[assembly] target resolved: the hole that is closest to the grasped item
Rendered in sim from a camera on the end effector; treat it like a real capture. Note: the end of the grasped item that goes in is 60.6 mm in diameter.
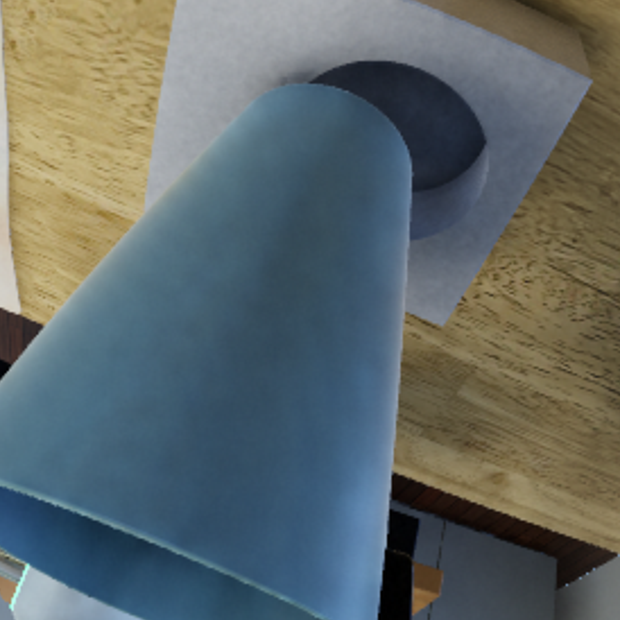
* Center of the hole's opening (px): (382,157)
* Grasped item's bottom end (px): (322,158)
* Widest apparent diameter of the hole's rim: 210 px
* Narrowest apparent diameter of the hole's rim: 177 px
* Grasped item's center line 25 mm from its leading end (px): (297,214)
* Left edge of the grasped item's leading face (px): (238,127)
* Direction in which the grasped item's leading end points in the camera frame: [0.27, -0.77, 0.58]
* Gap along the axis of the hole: 4.6 mm
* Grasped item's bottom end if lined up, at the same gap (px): (380,165)
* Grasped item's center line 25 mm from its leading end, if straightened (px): (300,206)
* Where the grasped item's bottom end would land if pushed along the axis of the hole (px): (326,150)
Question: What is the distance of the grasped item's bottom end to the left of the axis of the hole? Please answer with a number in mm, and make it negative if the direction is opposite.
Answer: 16.1
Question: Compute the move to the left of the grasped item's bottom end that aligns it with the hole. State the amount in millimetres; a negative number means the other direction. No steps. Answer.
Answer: -16.1
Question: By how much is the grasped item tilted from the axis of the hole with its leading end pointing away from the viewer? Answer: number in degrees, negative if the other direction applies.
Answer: -8
